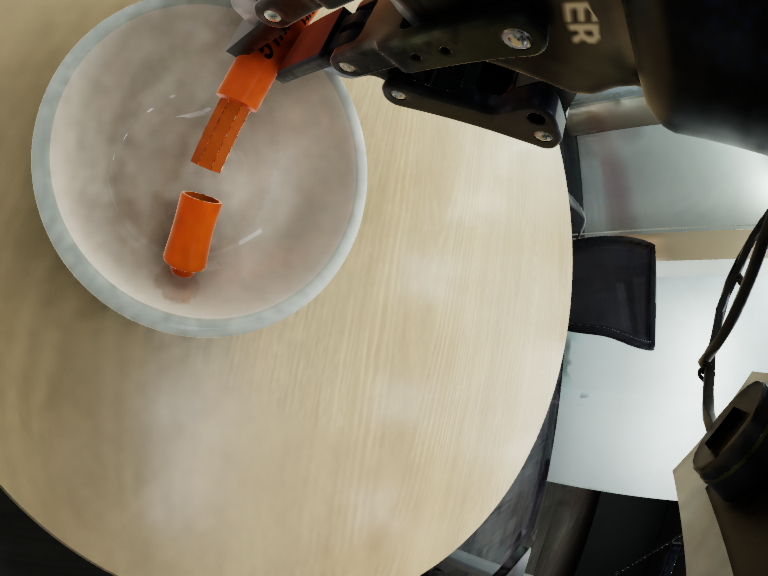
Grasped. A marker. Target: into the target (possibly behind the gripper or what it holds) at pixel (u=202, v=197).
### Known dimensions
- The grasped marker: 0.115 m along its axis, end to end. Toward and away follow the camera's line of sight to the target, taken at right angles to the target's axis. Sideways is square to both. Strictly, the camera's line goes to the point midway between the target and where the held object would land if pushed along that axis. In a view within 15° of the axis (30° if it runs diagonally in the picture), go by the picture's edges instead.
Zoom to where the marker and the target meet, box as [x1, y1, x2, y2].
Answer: [120, 30, 300, 210]
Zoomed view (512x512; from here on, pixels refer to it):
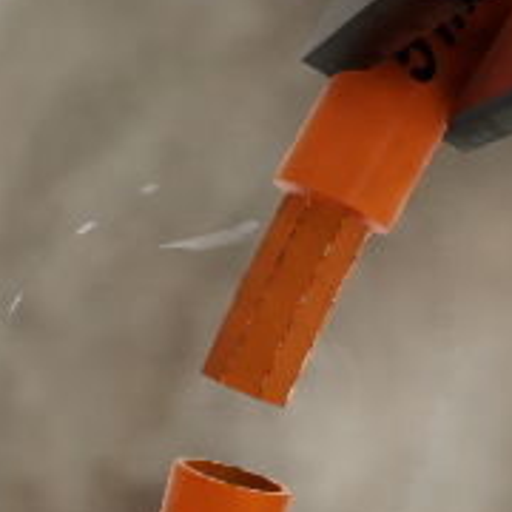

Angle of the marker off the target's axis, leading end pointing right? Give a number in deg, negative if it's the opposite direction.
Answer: -5.0

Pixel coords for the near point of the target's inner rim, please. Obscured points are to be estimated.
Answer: (231, 484)

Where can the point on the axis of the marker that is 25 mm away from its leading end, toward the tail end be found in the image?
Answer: (324, 221)

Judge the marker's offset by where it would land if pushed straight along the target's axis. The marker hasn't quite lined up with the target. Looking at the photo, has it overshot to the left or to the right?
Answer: It has overshot to the left.

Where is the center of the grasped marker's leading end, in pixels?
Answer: (243, 390)

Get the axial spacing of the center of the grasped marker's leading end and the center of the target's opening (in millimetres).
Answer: 11.7

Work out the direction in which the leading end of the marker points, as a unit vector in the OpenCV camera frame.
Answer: [-0.45, 0.88, 0.16]

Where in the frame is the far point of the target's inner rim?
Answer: (235, 467)

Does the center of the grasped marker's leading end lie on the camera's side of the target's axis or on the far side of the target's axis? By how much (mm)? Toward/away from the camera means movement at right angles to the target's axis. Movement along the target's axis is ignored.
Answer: Can't tell exactly from this view: probably between 11.0 mm to the camera's side and 0.0 mm. I'd look again from closer, or from another side.

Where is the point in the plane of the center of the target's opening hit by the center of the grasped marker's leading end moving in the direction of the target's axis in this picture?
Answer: (216, 472)
